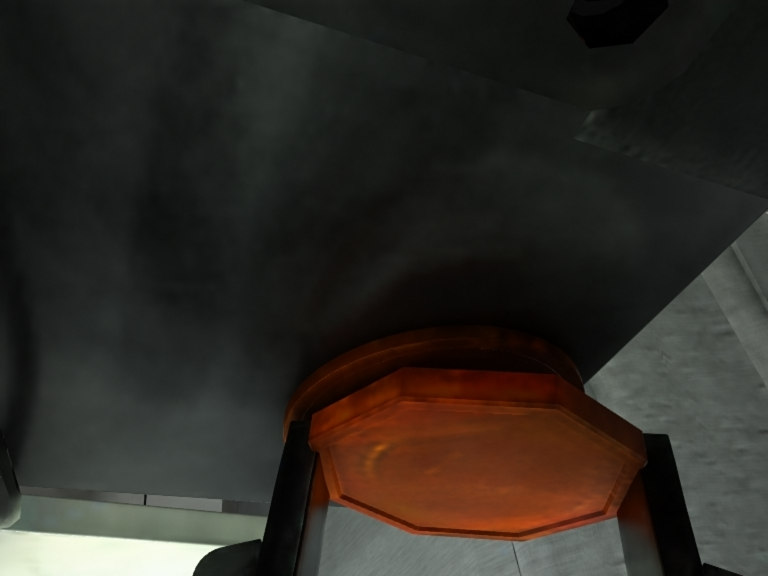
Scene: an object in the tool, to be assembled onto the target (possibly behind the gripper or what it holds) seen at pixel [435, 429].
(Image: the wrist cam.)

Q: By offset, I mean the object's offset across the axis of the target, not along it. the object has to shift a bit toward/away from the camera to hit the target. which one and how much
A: away, 4.4 mm

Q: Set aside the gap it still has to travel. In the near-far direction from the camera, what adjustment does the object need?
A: Move it farther from the camera.

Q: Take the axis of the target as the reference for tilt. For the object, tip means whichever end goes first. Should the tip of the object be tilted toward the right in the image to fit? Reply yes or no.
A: no

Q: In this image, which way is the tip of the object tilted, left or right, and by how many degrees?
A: Right, 10.5 degrees
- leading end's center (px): (471, 450)
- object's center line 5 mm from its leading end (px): (471, 473)
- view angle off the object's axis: 63.7°
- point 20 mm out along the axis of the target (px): (450, 516)
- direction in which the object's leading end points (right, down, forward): [0.08, -0.77, 0.63]
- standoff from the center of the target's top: 8.8 mm
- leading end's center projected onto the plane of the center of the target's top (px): (464, 414)
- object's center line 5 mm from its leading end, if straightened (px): (476, 472)
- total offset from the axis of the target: 8.2 mm
